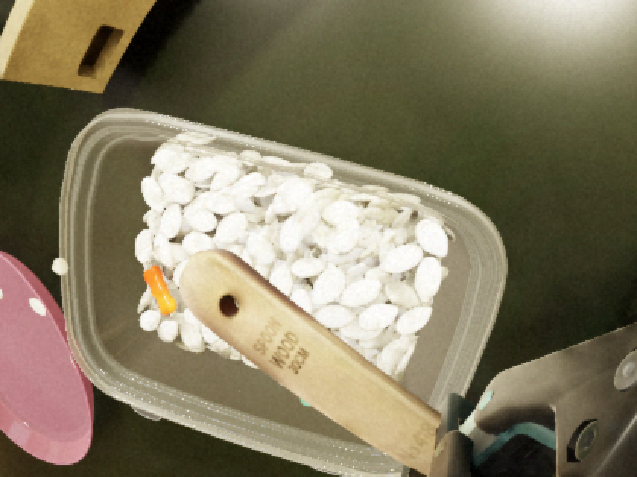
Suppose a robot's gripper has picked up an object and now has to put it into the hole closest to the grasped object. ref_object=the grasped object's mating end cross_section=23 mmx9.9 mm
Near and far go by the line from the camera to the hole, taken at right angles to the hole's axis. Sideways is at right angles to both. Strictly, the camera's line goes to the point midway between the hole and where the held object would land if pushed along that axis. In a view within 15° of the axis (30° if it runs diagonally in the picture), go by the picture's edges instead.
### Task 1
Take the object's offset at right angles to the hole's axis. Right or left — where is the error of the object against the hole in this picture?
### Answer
Left
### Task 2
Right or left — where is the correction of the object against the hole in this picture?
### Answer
Right
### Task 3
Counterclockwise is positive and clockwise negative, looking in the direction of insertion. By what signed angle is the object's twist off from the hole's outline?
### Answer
-9°
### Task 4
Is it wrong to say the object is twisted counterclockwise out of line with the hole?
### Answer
Yes
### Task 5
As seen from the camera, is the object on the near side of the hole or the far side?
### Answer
near
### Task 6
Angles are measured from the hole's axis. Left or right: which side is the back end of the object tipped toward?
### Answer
Right
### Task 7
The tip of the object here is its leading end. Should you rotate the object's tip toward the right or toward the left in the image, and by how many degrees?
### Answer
Toward the right, 15°
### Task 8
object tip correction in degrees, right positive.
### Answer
15
